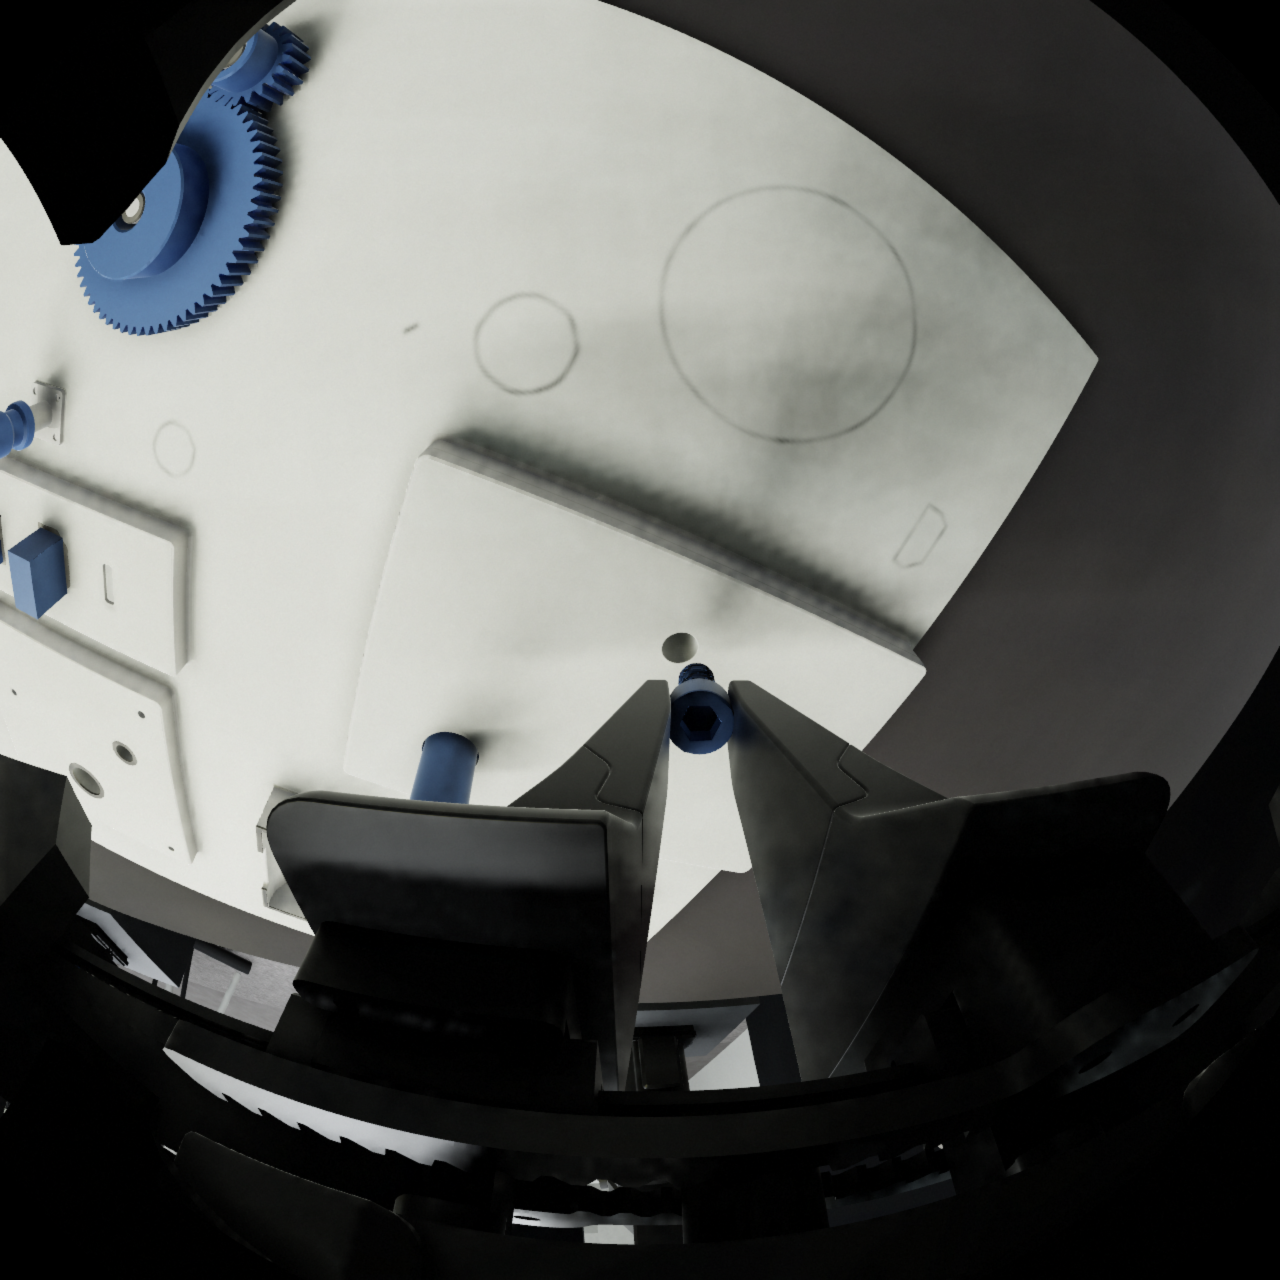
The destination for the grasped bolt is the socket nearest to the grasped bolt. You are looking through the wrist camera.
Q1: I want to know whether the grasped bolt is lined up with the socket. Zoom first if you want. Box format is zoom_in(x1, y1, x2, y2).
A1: zoom_in(510, 590, 780, 860)
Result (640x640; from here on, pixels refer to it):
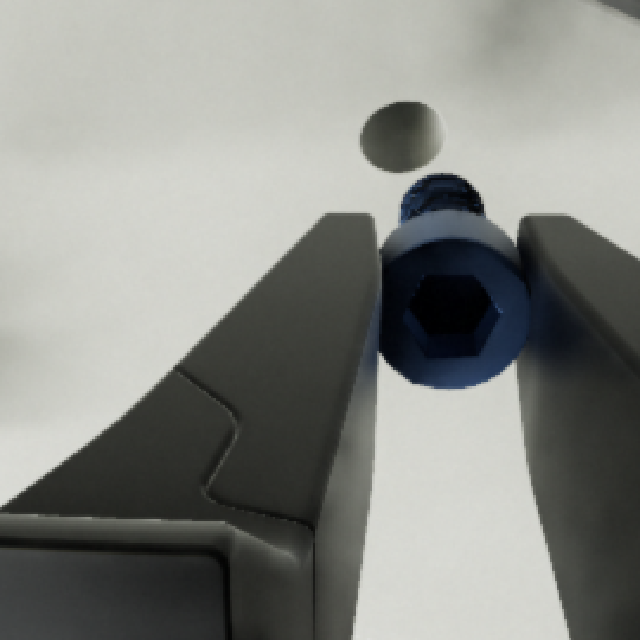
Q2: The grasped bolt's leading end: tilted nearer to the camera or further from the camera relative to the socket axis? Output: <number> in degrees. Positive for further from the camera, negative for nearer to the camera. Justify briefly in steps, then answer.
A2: Leading end at (441, 212)
20 mm back along its center line: (447, 280)
If it were straight, that would be at (479, 352)
The difference has a component of 65.4 px nearer to the camera
At about 8.62 px/mm, that's 65.4 / 8.62 = 7.6 mm
Its back end leans asin(7.6 / 20) = 22° that way, so its leading end points further from the camera
Answer: 22
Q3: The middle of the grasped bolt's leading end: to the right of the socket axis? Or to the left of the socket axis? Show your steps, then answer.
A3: Leading end at (441, 212), socket at (403, 138)
Gap along the axis ≈ 14.7 mm
Pushed straight in, it lands at (417, 127)
Its miss has a component of 16.6 px to the right
Scale that way ≈ 9.44 px/mm
Offset = 16.6 / 9.44 = 1.8 mm
Answer: Right
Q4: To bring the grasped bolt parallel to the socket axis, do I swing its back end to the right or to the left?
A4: Right
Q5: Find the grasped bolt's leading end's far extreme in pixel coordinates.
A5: (450, 251)
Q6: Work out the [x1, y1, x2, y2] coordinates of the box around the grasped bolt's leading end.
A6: [399, 171, 483, 252]
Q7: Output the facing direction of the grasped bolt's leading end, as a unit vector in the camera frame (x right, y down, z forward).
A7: [0.07, -0.22, 0.97]
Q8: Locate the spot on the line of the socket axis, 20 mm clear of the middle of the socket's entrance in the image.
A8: (434, 256)
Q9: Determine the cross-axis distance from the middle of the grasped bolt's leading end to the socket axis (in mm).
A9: 1.9 mm
